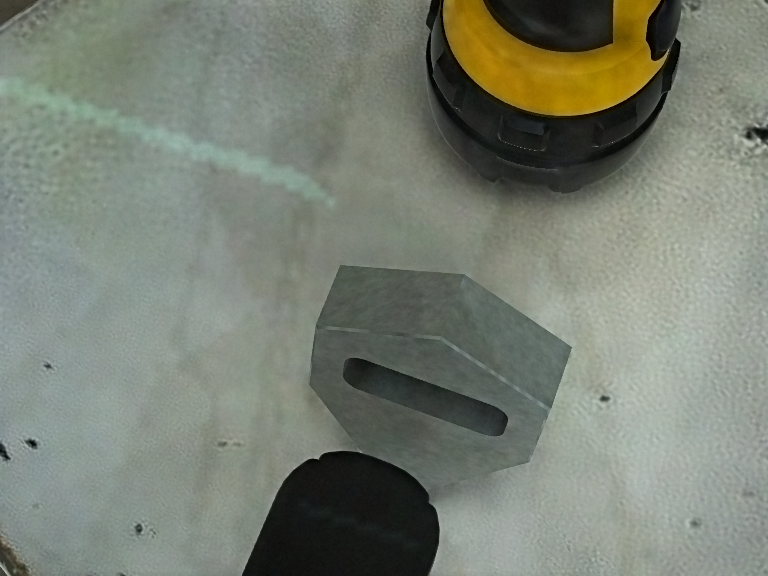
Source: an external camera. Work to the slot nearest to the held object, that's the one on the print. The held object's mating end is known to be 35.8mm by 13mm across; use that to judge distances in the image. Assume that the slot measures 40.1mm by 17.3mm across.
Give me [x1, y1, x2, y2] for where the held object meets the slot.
[260, 196, 640, 576]
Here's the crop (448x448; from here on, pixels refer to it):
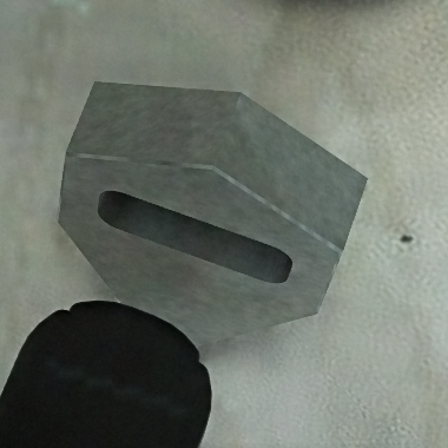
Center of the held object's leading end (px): [142, 316]
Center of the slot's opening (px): [193, 237]
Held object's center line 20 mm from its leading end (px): [105, 408]
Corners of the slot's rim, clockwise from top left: [101, 185], [296, 254], [284, 288], [95, 220]
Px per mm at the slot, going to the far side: 2.1
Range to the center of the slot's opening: 48.4 cm
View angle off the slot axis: 66°
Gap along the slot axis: 17.9 mm
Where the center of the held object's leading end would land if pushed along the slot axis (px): [172, 237]
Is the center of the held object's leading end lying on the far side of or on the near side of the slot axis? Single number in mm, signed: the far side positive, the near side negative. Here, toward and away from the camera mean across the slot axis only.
3.8
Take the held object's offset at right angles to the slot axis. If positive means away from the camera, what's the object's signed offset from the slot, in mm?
+3.8 mm
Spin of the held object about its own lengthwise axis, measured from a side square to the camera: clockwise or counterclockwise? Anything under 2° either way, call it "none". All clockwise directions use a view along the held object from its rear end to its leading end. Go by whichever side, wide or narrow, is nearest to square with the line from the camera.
Counterclockwise
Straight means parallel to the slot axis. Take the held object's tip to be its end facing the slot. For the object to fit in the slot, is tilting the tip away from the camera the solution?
Yes
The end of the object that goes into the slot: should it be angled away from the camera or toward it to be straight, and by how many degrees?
Away from the camera, 2°
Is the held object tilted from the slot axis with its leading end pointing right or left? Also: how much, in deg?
Right, 1°
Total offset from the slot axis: 5.5 mm
